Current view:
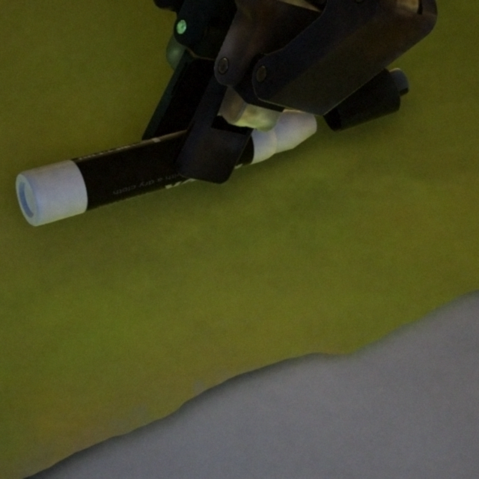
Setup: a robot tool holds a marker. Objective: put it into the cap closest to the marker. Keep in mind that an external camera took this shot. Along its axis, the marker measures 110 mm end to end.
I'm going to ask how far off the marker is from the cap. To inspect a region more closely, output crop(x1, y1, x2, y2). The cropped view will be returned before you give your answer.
crop(230, 50, 360, 180)
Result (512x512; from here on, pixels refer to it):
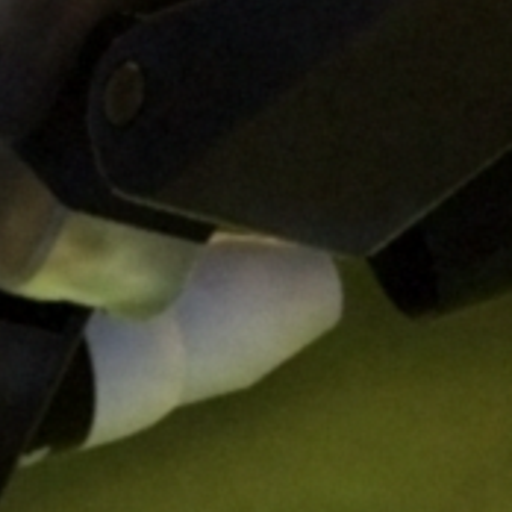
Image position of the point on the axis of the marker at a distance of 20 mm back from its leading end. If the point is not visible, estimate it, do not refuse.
[129, 335]
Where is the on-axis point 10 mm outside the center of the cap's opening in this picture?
[302, 288]
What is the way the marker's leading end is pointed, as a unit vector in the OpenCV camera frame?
[0.87, -0.26, 0.42]
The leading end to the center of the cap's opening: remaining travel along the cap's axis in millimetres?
5 mm
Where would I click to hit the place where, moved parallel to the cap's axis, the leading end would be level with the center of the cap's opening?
[366, 263]
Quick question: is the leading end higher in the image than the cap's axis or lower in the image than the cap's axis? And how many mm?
0 mm
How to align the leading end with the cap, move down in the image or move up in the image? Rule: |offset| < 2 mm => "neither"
neither
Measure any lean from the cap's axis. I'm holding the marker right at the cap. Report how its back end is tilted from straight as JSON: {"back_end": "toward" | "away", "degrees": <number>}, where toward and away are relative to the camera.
{"back_end": "toward", "degrees": 8}
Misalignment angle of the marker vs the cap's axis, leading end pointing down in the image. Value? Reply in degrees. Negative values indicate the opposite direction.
8
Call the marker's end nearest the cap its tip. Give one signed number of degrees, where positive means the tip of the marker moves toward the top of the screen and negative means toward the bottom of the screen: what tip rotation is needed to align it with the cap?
8
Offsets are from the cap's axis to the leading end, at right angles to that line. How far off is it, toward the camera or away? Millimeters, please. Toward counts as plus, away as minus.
-8 mm
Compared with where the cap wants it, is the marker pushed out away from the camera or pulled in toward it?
Pushed out
